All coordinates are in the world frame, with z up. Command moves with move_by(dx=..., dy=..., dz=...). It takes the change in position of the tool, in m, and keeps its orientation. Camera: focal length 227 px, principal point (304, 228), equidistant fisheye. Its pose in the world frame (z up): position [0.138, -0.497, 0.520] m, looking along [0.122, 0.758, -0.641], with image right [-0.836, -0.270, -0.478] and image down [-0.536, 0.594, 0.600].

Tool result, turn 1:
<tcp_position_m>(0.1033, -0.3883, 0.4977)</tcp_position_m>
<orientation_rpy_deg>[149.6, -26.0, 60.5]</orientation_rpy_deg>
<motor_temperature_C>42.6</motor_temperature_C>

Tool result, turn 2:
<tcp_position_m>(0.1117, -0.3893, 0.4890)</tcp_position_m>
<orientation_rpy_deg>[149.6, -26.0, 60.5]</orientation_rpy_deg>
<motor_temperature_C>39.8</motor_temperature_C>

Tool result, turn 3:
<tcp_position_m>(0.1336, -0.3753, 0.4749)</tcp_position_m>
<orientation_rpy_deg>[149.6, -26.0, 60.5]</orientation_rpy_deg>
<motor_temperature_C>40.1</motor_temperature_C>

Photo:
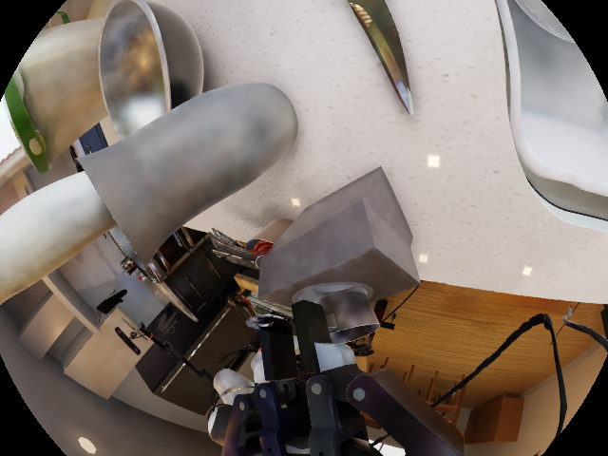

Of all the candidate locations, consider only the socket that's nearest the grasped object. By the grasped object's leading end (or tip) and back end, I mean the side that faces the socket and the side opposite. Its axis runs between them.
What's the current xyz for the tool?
(0.1336, -0.3753, 0.4749)

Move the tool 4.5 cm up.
move_by(dx=0.0000, dy=0.0000, dz=0.0450)

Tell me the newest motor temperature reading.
40.1 C
